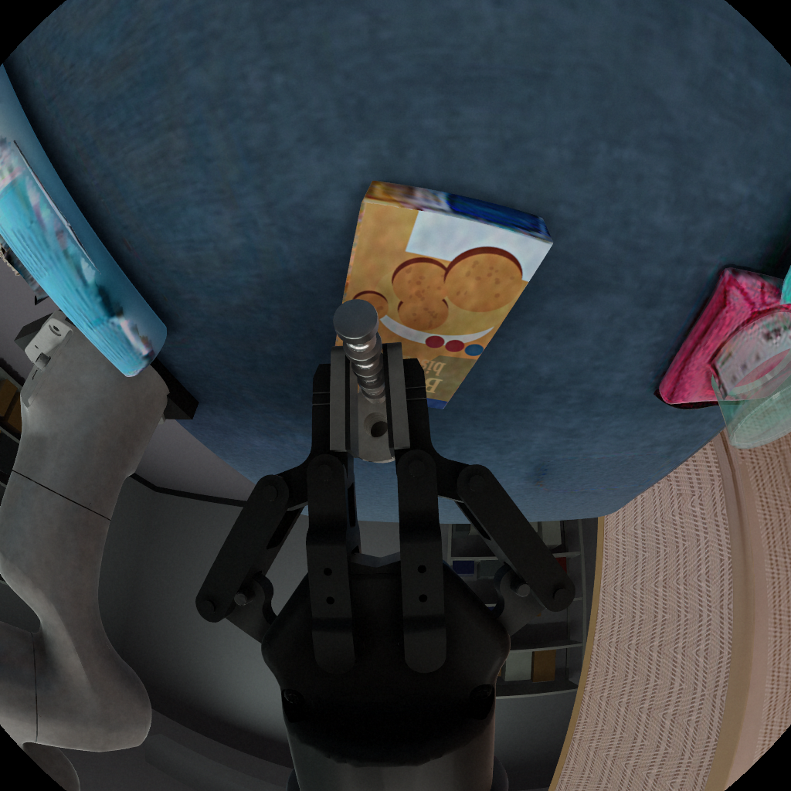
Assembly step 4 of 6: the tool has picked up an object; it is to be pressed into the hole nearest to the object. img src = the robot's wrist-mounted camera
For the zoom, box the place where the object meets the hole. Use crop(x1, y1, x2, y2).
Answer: crop(340, 360, 440, 460)
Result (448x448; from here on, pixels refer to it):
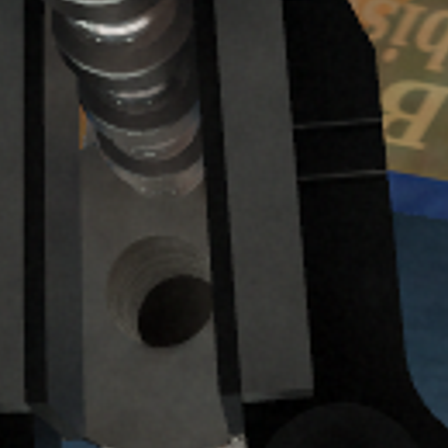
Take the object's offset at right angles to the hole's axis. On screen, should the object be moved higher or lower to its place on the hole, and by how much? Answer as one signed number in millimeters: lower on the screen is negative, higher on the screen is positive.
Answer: -11.2 mm
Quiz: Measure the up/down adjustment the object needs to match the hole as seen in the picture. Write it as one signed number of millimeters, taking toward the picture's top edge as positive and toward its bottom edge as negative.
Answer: -11.2 mm
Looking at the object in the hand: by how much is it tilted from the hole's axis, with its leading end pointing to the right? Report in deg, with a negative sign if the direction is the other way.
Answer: -1
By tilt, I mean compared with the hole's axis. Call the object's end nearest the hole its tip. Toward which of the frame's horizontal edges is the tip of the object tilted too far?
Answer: Toward the bottom edge
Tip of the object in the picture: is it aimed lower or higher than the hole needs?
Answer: lower
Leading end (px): (166, 161)
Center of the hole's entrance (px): (160, 291)
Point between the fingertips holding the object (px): (130, 53)
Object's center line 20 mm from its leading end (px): (151, 109)
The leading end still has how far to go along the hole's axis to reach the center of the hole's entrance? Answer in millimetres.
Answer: Can't tell exactly from nearly end-on: roughly 5 to 25 mm. A side view would settle it.
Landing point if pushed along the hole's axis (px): (182, 198)
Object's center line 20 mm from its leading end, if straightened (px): (148, 120)
